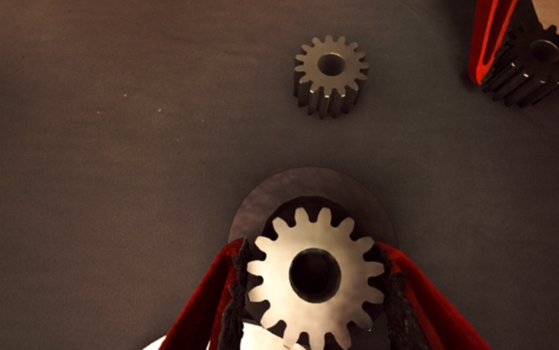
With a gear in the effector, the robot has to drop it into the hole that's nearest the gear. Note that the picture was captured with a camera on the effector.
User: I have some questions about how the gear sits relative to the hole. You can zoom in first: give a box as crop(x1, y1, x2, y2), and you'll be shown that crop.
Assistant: crop(160, 70, 440, 350)
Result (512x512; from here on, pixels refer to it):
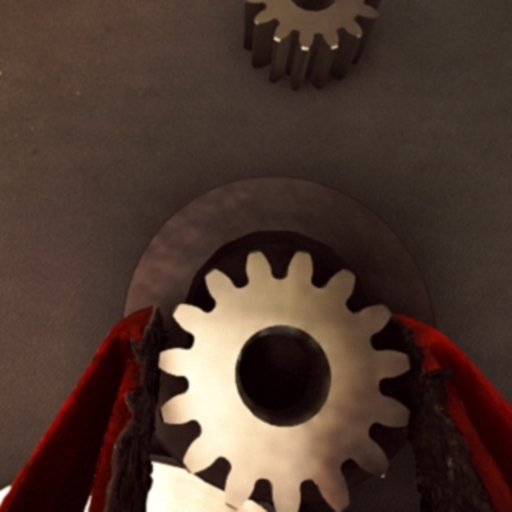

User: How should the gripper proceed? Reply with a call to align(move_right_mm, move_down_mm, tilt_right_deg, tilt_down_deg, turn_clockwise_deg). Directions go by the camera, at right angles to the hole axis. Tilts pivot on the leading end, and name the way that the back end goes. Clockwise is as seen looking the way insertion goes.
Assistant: align(1.4, -10.0, 1, 1, 0)

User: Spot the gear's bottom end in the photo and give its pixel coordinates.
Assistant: [273, 371]

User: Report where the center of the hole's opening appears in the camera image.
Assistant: [277, 323]

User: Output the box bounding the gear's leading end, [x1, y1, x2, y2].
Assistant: [175, 272, 374, 482]

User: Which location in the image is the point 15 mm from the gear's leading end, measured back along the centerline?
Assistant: [278, 372]

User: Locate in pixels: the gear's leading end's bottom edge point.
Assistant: [277, 484]

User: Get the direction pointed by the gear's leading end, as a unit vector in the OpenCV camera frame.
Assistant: [0.05, 0.32, 0.95]

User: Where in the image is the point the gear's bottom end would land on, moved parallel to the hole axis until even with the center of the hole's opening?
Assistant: [272, 370]

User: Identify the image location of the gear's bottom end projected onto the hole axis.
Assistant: [278, 322]

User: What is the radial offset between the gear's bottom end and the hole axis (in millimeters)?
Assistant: 10.1 mm
